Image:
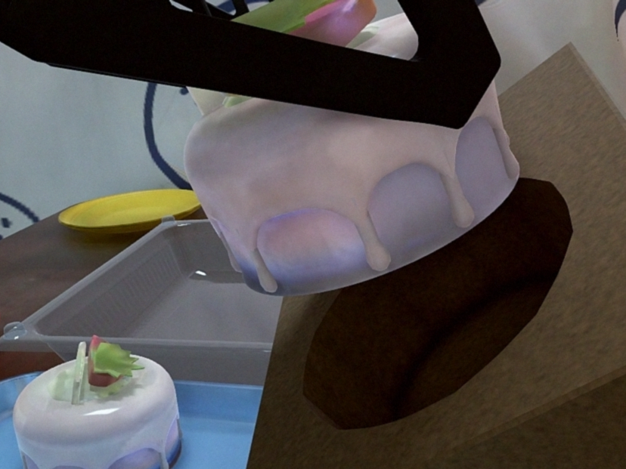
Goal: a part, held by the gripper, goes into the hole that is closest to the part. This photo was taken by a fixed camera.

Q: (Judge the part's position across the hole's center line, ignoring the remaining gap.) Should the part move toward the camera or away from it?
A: toward

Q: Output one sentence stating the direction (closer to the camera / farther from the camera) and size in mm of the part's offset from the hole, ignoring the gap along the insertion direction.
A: The part is 17.7 mm farther from the camera.

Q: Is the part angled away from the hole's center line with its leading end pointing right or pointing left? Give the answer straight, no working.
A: Left

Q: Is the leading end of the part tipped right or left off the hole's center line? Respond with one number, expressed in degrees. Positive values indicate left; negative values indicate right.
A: 20
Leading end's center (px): [371, 217]
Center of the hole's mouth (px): [420, 295]
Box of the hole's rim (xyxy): [303, 177, 569, 429]
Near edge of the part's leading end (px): [419, 261]
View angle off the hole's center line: 62°
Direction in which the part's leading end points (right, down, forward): [0.43, 0.83, 0.35]
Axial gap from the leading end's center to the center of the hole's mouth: 14.0 mm
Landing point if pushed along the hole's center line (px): [410, 256]
